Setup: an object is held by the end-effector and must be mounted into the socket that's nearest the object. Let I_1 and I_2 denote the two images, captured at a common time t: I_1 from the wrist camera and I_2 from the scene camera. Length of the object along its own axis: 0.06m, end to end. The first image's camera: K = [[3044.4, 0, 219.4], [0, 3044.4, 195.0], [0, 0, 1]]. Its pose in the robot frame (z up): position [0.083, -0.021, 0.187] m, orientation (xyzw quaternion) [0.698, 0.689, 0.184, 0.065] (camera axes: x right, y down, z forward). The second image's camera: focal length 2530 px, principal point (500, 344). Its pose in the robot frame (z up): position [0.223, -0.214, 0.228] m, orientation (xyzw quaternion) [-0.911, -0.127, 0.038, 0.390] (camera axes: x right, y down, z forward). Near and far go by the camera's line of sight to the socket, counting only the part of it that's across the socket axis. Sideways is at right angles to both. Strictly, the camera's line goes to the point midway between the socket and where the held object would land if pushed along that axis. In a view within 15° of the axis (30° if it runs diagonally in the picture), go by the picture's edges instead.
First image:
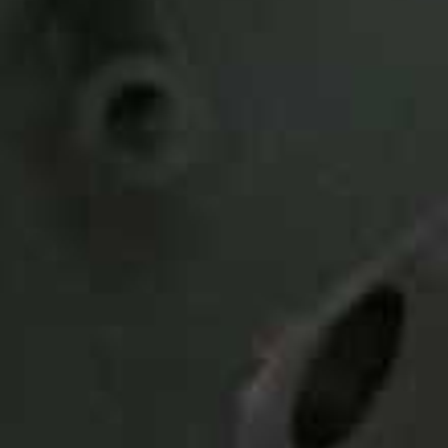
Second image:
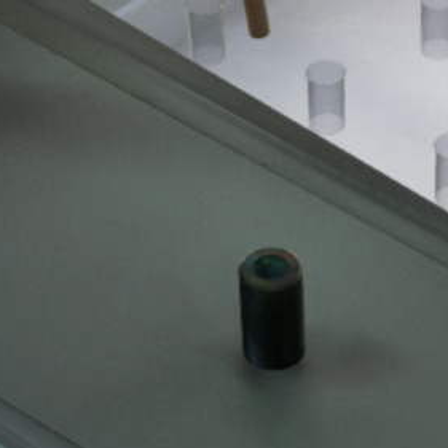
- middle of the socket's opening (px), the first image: (140, 118)
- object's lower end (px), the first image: (272, 332)
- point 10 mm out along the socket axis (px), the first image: (165, 176)
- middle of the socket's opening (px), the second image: (270, 267)
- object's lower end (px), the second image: (260, 34)
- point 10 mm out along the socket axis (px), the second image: (267, 205)
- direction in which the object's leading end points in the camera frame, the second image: [0.11, 0.82, 0.56]
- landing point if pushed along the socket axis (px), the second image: (270, 258)
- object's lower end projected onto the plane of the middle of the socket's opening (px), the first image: (166, 108)
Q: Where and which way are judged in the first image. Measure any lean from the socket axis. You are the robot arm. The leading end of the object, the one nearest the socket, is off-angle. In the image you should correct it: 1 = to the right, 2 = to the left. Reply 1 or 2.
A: 1
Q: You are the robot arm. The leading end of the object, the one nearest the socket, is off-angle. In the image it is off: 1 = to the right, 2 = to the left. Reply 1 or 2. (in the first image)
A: 2
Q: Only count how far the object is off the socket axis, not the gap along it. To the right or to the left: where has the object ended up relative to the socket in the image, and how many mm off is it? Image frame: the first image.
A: To the right, 1.7 mm
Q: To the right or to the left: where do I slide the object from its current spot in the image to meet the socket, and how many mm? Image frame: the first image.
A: To the left, 1.7 mm
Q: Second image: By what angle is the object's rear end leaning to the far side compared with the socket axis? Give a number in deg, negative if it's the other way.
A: 10
